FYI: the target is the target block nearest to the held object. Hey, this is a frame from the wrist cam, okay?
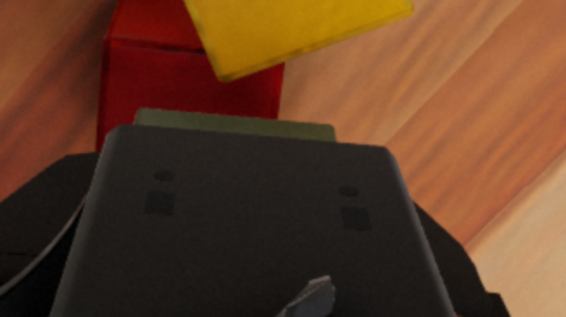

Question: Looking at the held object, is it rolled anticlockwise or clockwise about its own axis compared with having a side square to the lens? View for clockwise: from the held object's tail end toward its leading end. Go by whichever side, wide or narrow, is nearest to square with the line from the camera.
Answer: clockwise
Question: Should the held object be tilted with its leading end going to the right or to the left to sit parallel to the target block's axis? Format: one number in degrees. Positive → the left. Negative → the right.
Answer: 0
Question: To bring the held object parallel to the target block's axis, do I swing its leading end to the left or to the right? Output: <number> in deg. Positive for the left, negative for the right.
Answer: 0
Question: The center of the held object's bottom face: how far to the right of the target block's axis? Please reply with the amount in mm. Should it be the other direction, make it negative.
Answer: +7.7
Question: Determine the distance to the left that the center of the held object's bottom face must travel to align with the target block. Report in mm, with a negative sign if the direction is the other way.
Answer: +7.7
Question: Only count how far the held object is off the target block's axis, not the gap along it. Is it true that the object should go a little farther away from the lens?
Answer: No
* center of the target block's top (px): [186, 130]
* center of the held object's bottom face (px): [228, 204]
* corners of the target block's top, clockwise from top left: [101, 37], [286, 56], [266, 217], [90, 201]
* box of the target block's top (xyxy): [90, 37, 286, 217]
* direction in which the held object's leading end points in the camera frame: [-0.04, -0.33, 0.94]
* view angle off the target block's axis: 23 deg
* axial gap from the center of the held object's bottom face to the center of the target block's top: 22.3 mm
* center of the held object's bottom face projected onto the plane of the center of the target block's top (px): [231, 144]
